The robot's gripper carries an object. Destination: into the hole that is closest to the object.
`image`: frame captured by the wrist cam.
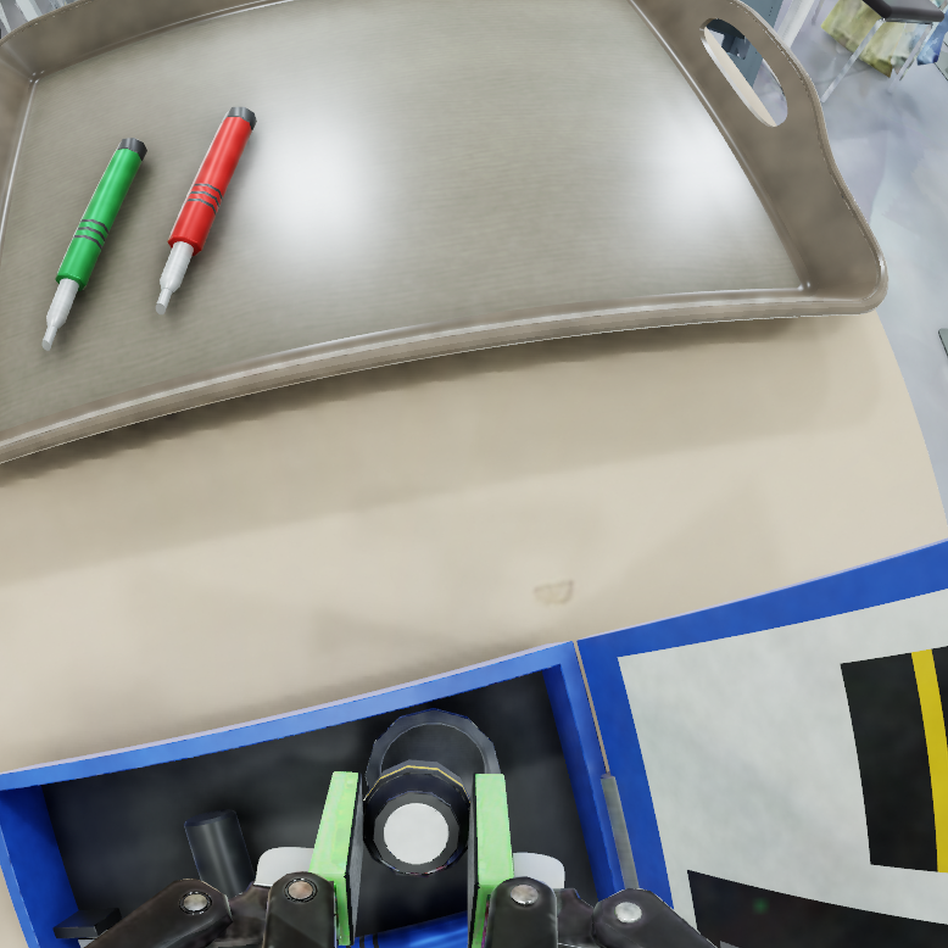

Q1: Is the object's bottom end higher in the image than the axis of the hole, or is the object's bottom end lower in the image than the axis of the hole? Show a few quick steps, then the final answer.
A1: Leading end at [418, 810], hole at [433, 776]
Gap along the axis ≈ 12.4 mm
Pushed straight in, it lands at [418, 800]
Its miss has a component of 23.7 px toward the bottom of the picture
Scale that way ≈ 3.34 px/mm
Offset = 23.7 / 3.34 = 7.1 mm
So: lower
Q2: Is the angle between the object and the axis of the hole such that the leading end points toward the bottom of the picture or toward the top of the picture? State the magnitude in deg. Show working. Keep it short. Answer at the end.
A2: Leading end at [418, 810]
20 mm back along its center line: [416, 829]
If it were straight, that would be at [417, 829]
The difference has a component of 0.7 px toward the top of the picture
At about 3.93 px/mm, that's 0.7 / 3.93 = 0.2 mm
Its back end leans asin(0.2 / 20) = 1° that way, so its leading end points toward the bottom of the picture
So: down, 1 degree
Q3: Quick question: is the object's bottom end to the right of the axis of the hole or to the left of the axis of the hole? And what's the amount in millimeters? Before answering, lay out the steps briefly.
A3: Leading end at [418, 810], hole at [433, 776]
Gap along the axis ≈ 12.4 mm
Pushed straight in, it lands at [418, 800]
Its miss has a component of 14.7 px to the left
Scale that way ≈ 3.48 px/mm
Offset = 14.7 / 3.48 = 4.2 mm
So: left, 4.2 mm
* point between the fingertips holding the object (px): [417, 806]
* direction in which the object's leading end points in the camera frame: [0.05, 0.17, 0.98]
